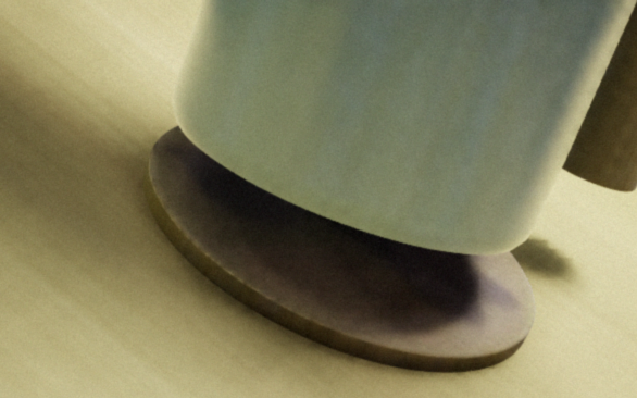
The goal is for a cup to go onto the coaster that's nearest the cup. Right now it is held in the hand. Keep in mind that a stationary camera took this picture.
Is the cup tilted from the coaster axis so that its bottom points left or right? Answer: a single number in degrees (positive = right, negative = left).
4

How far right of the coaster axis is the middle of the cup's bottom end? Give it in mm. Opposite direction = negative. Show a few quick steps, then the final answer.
Bottom at (350, 170), coaster at (348, 225)
Gap along the axis ≈ 13.1 mm
Pushed straight on, it lands at (327, 222)
Its miss has a component of 20.7 px left
Scale that way ≈ 4.7 px/mm
Offset = 20.7 / 4.7 = 4.4 mm
Answer: -4.4

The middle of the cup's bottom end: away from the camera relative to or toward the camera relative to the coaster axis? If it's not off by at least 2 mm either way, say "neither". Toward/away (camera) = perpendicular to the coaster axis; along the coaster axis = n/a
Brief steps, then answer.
Bottom at (350, 170), coaster at (348, 225)
Gap along the axis ≈ 13.1 mm
Pushed straight on, it lands at (327, 222)
Its miss has a component of 5.8 px toward the camera
Scale that way ≈ 1.97 px/mm
Offset = 5.8 / 1.97 = 2.9 mm
Answer: Toward

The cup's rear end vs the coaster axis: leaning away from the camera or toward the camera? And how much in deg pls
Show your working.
Bottom at (350, 170)
30 mm back along its center line: (402, 35)
If it were straight, that would be at (409, 43)
The difference has a component of 6.1 px away from the camera
At about 1.47 px/mm, that's 6.1 / 1.47 = 4.1 mm
Its rear end leans asin(4.1 / 30) = 8° that way, so its bottom points toward the camera
Answer: Away, 8 deg
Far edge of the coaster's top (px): (379, 155)
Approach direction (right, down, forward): [-0.39, 0.81, 0.44]
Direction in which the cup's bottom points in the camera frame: [-0.35, 0.89, 0.31]
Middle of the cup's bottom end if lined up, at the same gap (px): (372, 174)
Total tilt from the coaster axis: 9 deg
